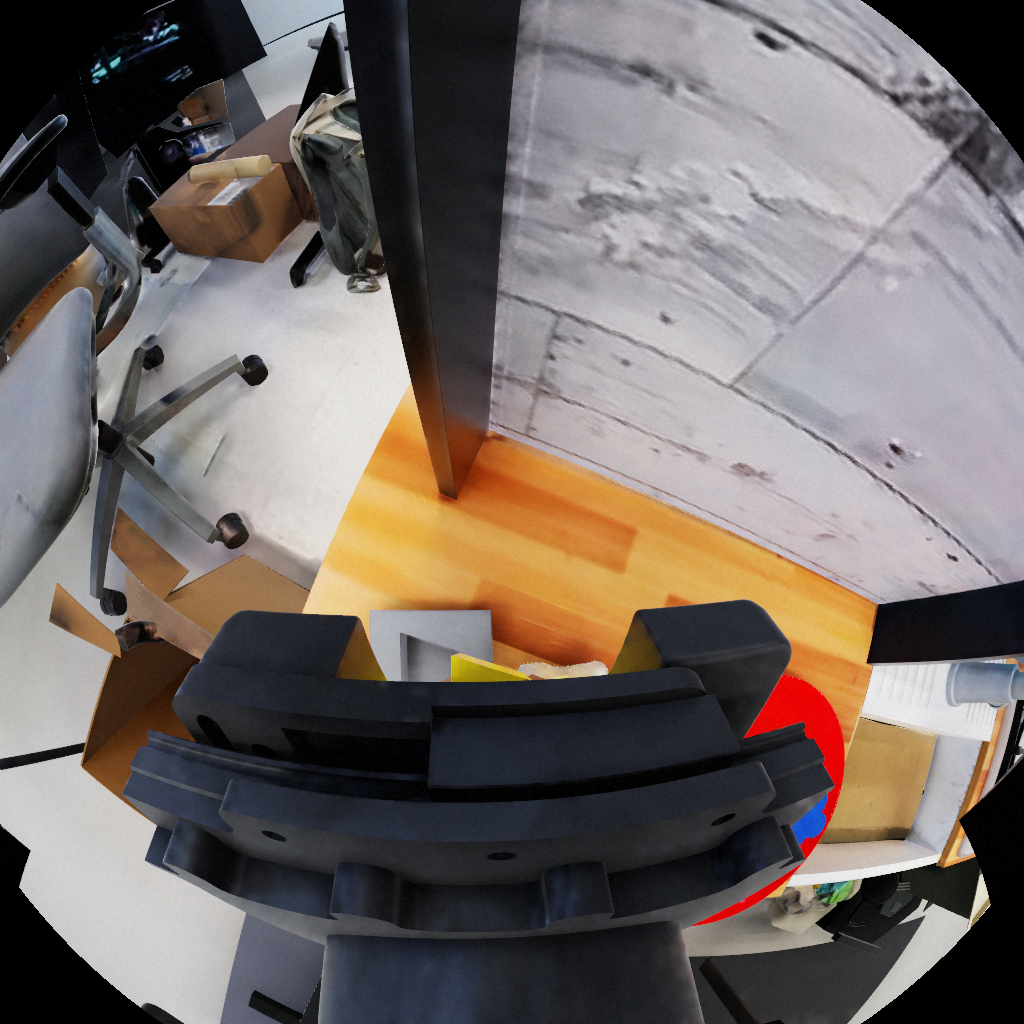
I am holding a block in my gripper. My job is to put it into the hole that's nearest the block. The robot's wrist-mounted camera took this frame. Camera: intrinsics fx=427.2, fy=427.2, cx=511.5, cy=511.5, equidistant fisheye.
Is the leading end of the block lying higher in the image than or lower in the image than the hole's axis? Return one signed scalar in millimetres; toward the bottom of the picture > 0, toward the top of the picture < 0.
5
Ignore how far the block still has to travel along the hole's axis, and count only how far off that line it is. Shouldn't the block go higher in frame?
Yes
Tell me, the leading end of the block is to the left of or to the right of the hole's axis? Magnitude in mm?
right, 29 mm
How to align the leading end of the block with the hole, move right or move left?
left
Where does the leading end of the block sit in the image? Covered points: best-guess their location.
(492, 707)
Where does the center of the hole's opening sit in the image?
(432, 684)
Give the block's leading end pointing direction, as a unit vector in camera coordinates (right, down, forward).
[-0.05, 0.30, 0.95]
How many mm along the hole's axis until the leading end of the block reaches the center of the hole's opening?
Unclear from nearly end-on: about 9 to 32 mm. A look from the side would help.
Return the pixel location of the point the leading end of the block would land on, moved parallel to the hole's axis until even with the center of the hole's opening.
(491, 694)
